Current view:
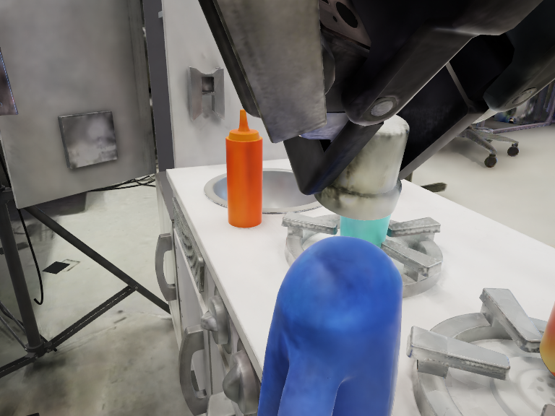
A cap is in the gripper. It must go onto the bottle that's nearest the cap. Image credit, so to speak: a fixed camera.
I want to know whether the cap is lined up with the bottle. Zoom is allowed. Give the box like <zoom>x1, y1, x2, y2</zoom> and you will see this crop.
<zoom>210, 90, 430, 310</zoom>
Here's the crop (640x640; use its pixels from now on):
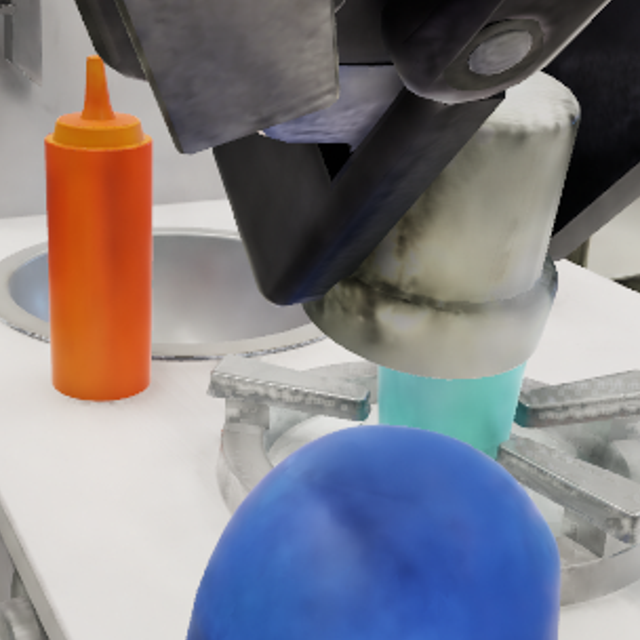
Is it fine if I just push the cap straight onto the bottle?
No. Tilt the cap's top 8 deg left and 11 deg to the far side, pivoting on its lower end. Then guide it straight on.
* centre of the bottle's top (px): [389, 453]
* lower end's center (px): [417, 308]
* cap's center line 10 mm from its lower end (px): [439, 224]
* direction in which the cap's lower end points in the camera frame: [-0.11, 0.82, 0.56]
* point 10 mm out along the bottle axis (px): [397, 370]
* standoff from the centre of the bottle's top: 1.76 cm
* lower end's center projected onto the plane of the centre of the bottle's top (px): [402, 457]
